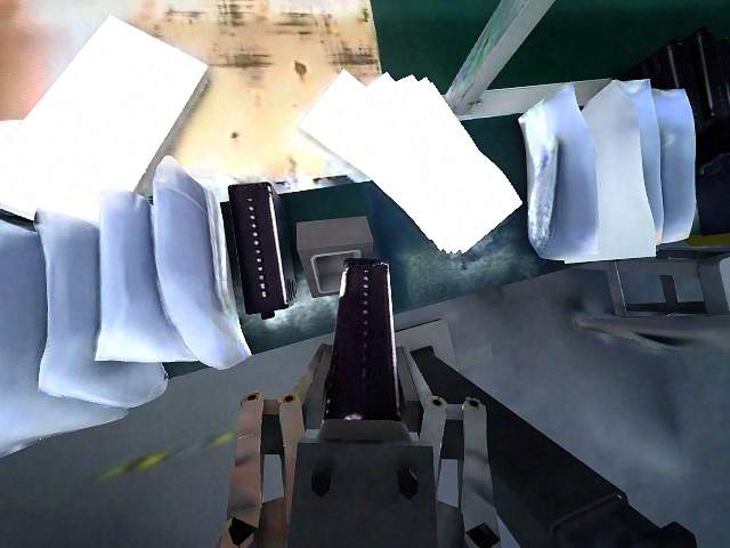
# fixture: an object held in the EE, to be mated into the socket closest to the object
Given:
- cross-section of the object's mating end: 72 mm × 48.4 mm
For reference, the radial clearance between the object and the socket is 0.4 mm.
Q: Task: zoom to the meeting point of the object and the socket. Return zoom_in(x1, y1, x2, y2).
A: zoom_in(210, 180, 510, 480)
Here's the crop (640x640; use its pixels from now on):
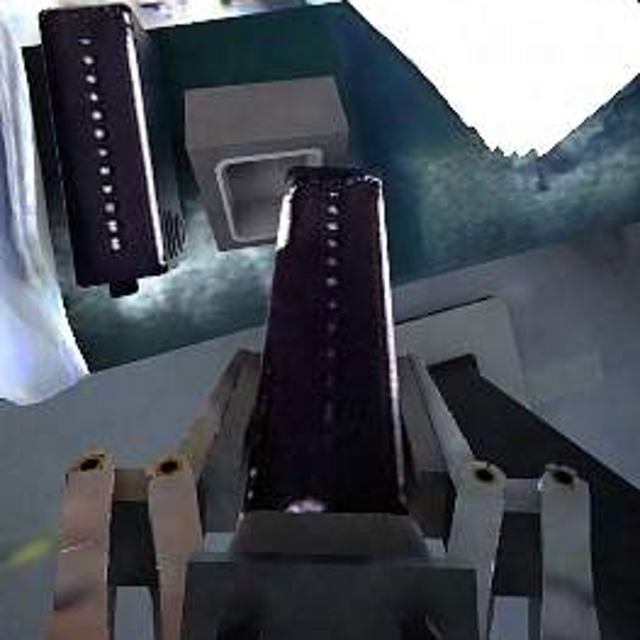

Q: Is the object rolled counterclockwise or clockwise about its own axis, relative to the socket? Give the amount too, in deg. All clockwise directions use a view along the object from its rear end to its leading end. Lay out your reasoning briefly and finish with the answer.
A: Across its leading end, its midline runs from [289, 211] to [373, 214]
Matched to the socket, that would run from [289, 211] to [373, 214]
So it's rolled about 0°
Answer: 0°

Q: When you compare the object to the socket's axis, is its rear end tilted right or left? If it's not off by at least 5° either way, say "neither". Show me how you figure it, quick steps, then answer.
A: Leading end at [331, 213]
50 mm back along its center line: [329, 288]
If it were straight, that would be at [351, 295]
The difference has a component of 20.8 px left
At about 2.03 px/mm, that's 20.8 / 2.03 = 10.2 mm
Its rear end leans asin(10.2 / 50) = 12° that way, so its leading end points right
Answer: Left

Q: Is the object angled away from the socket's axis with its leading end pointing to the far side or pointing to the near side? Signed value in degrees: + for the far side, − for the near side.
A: 11

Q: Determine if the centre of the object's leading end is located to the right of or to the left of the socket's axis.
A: Right

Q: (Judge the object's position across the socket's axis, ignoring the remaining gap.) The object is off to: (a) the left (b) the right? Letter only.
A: b

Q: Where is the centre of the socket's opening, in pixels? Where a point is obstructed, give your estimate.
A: [273, 200]

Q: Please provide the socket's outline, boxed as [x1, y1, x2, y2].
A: [219, 152, 317, 239]

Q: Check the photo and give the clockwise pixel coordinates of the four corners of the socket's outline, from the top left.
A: [219, 164], [317, 152], [314, 228], [236, 239]

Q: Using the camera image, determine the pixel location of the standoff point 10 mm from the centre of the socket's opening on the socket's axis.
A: [275, 215]

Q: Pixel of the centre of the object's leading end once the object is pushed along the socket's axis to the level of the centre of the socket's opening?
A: [327, 194]
